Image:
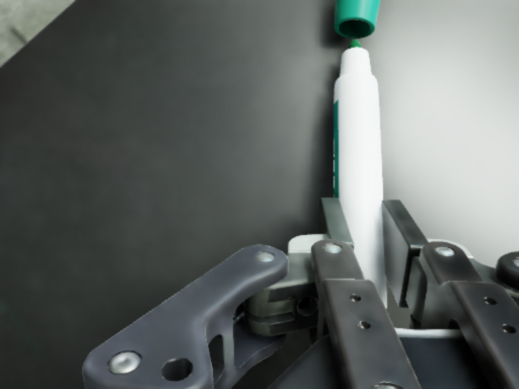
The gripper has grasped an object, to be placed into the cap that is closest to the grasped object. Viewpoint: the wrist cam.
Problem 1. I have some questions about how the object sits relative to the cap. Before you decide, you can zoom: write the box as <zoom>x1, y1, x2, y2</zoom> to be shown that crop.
<zoom>290, 0, 450, 160</zoom>
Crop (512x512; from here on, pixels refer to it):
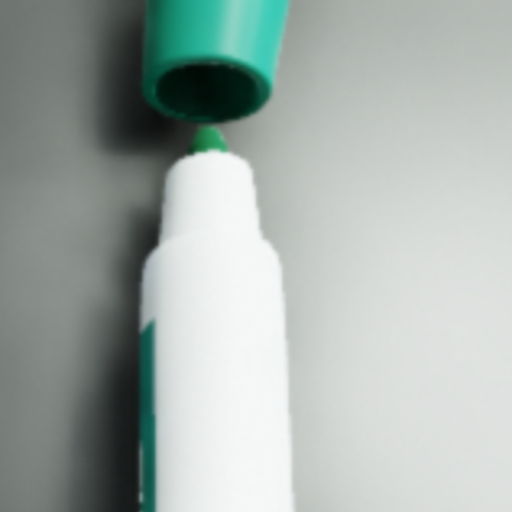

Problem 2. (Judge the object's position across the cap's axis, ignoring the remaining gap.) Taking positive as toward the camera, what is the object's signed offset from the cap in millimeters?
-5.1 mm

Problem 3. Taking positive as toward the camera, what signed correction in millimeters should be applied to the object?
+5.1 mm

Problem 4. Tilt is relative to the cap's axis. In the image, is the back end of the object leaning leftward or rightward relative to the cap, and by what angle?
Rightward, 7.9°

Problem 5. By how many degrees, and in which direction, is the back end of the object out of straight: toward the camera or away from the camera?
8.8°, toward the camera

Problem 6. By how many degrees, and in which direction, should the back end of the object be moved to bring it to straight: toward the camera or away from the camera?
8.8°, away from the camera
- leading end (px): (207, 132)
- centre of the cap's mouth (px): (206, 92)
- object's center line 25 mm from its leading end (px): (210, 294)
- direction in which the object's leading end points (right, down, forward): [0.05, -0.94, 0.34]
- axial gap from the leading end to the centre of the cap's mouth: 2.7 mm
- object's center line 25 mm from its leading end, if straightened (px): (181, 307)
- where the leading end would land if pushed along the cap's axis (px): (210, 114)
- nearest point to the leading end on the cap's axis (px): (203, 111)
